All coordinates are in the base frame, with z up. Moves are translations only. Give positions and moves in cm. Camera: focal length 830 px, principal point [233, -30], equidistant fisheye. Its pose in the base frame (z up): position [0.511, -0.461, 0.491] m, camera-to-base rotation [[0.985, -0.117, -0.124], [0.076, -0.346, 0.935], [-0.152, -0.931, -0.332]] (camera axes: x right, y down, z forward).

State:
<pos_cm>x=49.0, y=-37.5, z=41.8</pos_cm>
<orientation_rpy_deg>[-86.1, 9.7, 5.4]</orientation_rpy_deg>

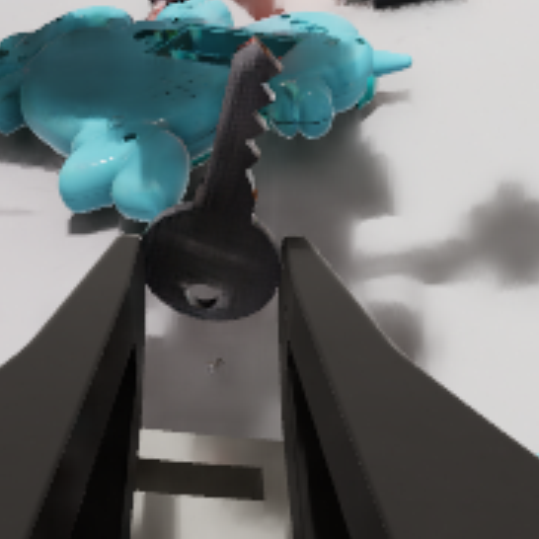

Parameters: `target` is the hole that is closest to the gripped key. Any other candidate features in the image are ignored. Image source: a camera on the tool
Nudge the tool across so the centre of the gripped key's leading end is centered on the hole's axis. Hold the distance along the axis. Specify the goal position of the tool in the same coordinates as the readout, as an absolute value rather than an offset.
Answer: x=49.5, y=-37.6, z=41.6
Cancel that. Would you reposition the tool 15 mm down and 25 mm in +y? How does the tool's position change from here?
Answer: x=0.0, y=2.5, z=-1.5
